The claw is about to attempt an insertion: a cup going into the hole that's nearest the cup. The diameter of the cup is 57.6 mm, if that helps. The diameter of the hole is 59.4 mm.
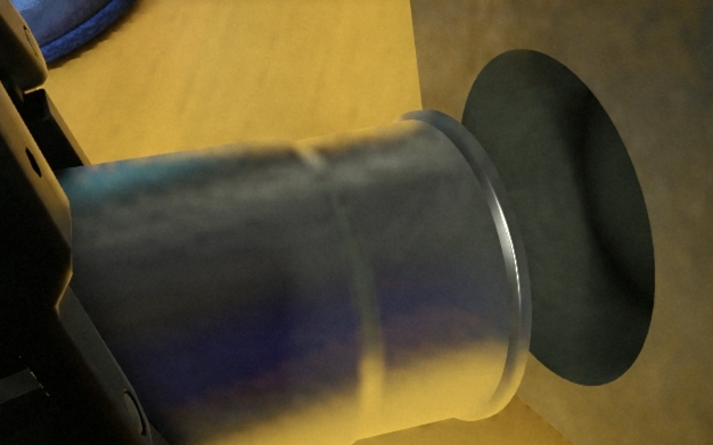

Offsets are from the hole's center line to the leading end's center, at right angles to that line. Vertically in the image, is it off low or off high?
Low
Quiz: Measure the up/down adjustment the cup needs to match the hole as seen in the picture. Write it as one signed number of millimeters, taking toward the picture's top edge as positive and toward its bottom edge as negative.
+3 mm
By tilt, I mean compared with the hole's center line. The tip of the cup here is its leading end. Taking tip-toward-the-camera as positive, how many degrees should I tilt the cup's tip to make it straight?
5 degrees
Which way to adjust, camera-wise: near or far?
Near.
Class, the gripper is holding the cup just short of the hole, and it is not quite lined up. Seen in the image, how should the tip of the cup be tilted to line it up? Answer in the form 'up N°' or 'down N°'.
up 4°
